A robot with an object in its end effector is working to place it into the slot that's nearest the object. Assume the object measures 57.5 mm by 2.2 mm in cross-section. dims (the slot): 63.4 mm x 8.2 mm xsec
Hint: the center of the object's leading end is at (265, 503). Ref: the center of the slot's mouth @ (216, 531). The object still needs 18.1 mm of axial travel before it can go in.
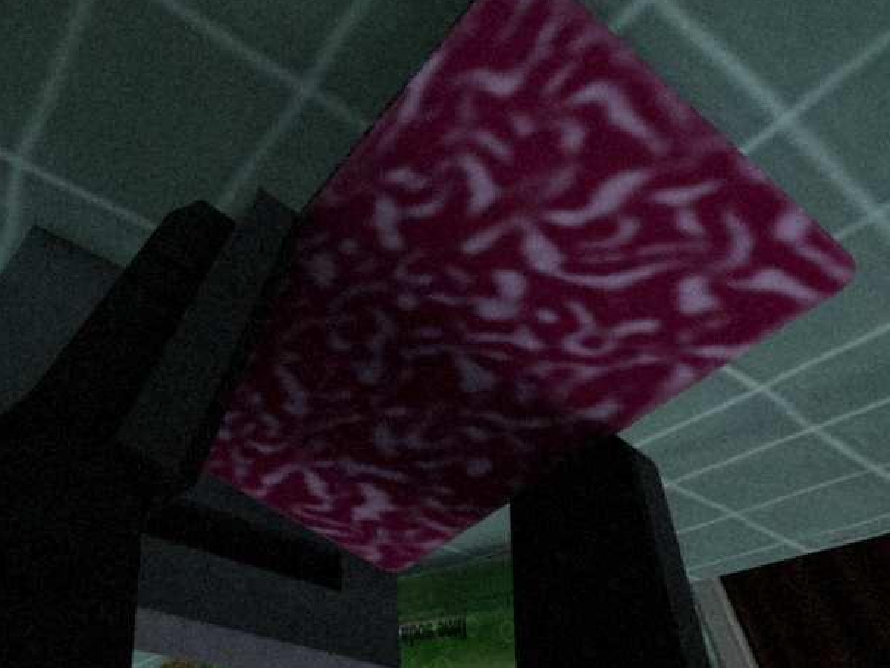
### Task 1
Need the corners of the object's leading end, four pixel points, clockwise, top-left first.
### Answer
(134, 424), (386, 564), (386, 575), (128, 434)

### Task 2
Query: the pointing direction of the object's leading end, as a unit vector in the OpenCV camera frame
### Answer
[-0.59, 0.67, 0.45]

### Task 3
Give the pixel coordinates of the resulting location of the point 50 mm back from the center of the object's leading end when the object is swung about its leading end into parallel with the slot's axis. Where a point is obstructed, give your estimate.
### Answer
(474, 381)

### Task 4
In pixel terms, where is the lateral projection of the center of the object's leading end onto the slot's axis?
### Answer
(266, 502)

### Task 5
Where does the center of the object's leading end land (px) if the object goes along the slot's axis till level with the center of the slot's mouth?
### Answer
(216, 532)

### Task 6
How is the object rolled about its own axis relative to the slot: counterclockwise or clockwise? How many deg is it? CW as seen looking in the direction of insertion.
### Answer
Clockwise, 11°

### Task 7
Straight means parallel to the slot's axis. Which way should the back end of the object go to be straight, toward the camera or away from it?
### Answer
Toward the camera, by 5°.

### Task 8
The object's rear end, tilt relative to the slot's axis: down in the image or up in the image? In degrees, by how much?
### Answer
Up, 7°

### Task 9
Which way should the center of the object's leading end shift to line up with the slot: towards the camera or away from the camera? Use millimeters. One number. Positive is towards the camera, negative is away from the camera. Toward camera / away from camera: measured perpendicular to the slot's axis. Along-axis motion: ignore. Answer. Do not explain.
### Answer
-0.1

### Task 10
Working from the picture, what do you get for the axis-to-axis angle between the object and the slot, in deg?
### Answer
9°
